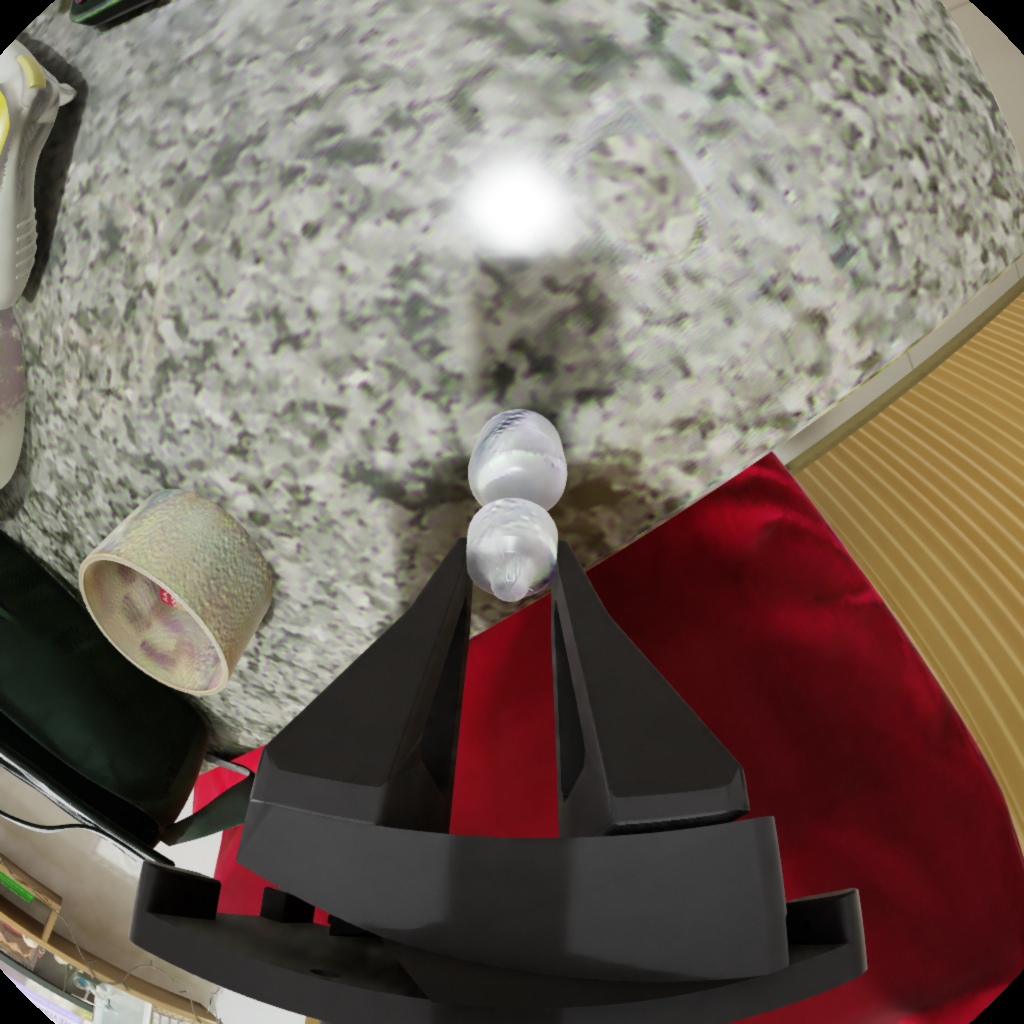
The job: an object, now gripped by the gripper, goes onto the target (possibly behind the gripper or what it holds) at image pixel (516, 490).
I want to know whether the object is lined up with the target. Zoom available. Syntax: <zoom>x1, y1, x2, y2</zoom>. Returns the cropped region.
<zoom>400, 410, 640, 650</zoom>
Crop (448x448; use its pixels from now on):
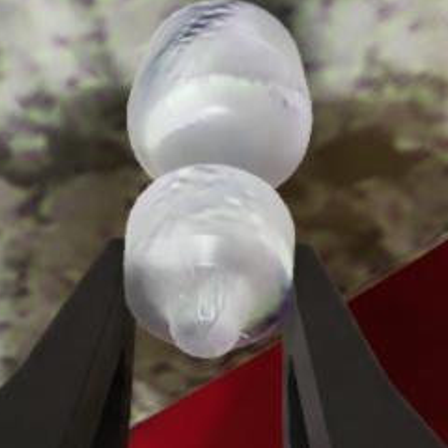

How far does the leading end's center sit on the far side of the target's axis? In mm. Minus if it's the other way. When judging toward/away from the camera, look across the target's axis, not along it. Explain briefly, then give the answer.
Leading end at [210, 230], target at [217, 150]
Gap along the axis ≈ 15.6 mm
Pushed straight on, it lands at [214, 171]
Its miss has a component of 20.7 px to the far side
Scale that way ≈ 5.7 px/mm
Offset = 20.7 / 5.7 = 3.6 mm
Answer: 3.6

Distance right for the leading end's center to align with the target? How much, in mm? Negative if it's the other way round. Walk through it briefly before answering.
Leading end at [210, 230], target at [217, 150]
Gap along the axis ≈ 15.6 mm
Pushed straight on, it lands at [214, 171]
Its miss has a component of 2.0 px left
Scale that way ≈ 6.62 px/mm
Offset = 2.0 / 6.62 = 0.3 mm
Answer: 0.3

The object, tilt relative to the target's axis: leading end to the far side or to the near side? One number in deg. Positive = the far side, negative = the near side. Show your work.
Leading end at [210, 230]
20 mm back along its center line: [205, 332]
If it were straight, that would be at [204, 325]
The difference has a component of 7.0 px to the far side
At about 6.26 px/mm, that's 7.0 / 6.26 = 1.1 mm
Its tail end leans asin(1.1 / 20) = 3° that way, so its leading end points to the near side
Answer: -3
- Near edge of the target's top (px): [220, 99]
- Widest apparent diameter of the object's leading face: 166 px
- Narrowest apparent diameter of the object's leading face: 130 px
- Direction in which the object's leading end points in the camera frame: [0.03, -0.58, 0.81]
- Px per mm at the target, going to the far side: 5.8
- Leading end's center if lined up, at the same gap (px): [214, 208]
